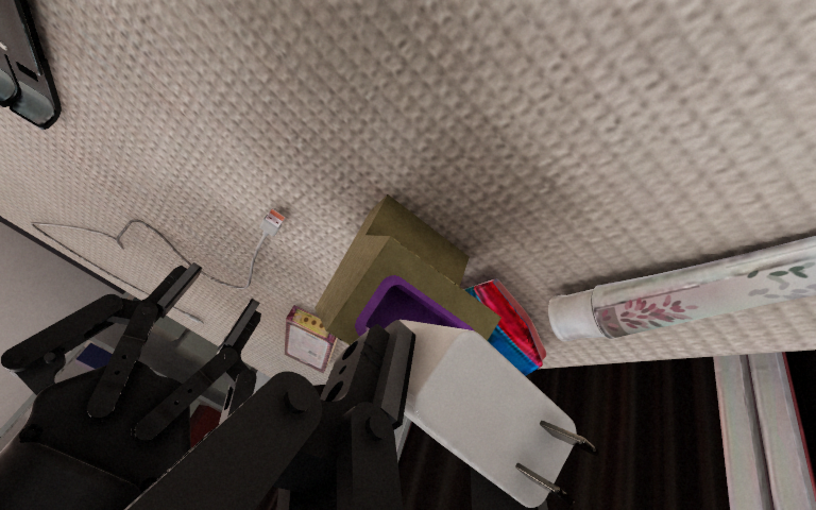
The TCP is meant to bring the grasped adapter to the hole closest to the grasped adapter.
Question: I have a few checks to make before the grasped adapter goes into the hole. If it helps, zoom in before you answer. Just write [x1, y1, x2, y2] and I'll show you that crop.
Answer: [240, 70, 680, 510]
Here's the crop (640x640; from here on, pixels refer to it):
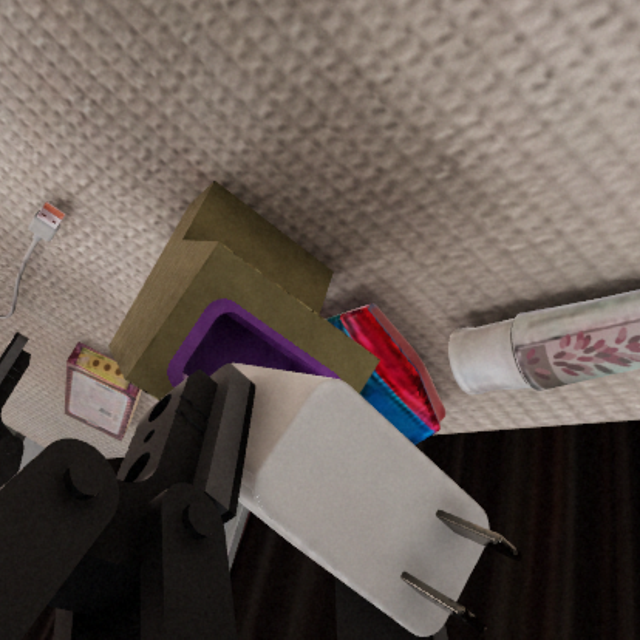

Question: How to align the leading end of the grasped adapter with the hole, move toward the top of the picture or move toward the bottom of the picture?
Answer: Up

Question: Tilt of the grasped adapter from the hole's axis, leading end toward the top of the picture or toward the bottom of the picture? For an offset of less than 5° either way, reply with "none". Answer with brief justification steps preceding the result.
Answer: Leading end at (267, 454)
50 mm back along its center line: (385, 511)
If it were straight, that would be at (365, 555)
The difference has a component of 38.7 px toward the top of the picture
At about 5.57 px/mm, that's 38.7 / 5.57 = 6.9 mm
Its tail end leans asin(6.9 / 50) = 8° that way, so its leading end points toward the bottom of the picture
Final answer: Down

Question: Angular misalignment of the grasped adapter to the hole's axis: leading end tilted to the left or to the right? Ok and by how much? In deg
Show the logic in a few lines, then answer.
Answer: Leading end at (267, 454)
50 mm back along its center line: (385, 511)
If it were straight, that would be at (365, 555)
The difference has a component of 21.8 px to the right
At about 5.14 px/mm, that's 21.8 / 5.14 = 4.2 mm
Its tail end leans asin(4.2 / 50) = 5° that way, so its leading end points to the left
Final answer: 5° left

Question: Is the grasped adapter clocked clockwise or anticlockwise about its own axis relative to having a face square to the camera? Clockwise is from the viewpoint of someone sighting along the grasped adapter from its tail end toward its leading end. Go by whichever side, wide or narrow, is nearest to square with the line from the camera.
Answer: Clockwise

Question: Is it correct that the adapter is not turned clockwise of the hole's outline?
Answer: No

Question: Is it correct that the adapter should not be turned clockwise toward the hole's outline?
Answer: Yes

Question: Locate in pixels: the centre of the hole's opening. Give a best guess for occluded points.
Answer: (260, 381)

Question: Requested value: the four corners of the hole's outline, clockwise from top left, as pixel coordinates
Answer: (224, 305), (337, 383), (293, 453), (175, 378)

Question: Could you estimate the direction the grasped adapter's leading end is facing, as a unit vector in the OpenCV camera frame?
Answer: [-0.38, 0.09, 0.92]

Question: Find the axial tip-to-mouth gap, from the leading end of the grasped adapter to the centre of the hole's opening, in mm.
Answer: 49.0

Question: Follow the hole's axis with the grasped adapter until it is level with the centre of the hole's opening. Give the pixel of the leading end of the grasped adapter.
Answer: (216, 403)
